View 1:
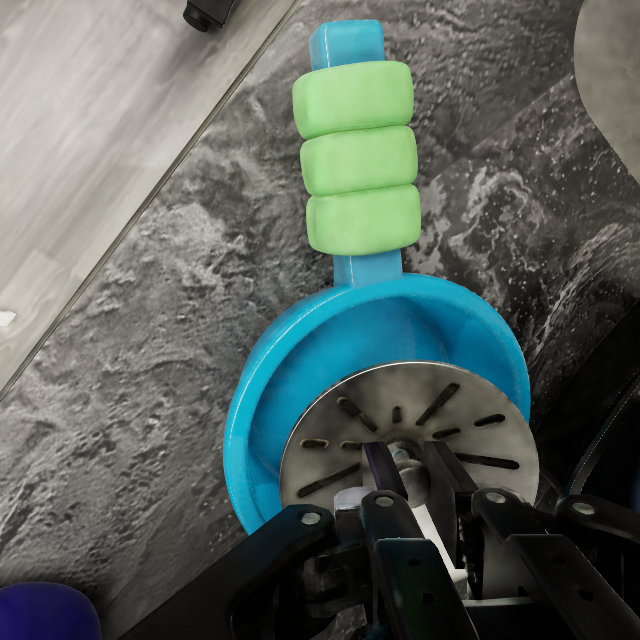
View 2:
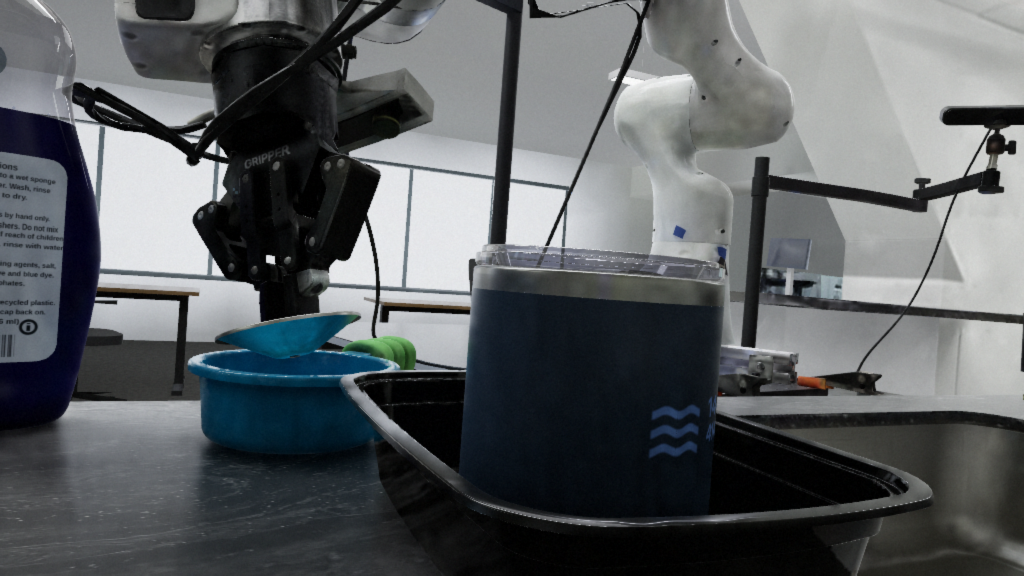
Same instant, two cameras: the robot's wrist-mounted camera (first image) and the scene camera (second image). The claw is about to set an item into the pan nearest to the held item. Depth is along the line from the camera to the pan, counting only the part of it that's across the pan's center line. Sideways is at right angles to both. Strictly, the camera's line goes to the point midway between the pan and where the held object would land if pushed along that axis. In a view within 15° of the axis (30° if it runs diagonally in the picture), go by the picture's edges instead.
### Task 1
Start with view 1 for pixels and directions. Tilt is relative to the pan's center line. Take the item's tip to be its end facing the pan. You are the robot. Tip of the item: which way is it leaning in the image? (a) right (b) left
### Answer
a
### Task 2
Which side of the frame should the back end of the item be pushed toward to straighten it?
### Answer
Right
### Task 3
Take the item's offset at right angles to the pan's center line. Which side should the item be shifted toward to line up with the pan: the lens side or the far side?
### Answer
the lens side
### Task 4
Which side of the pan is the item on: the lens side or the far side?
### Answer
the far side
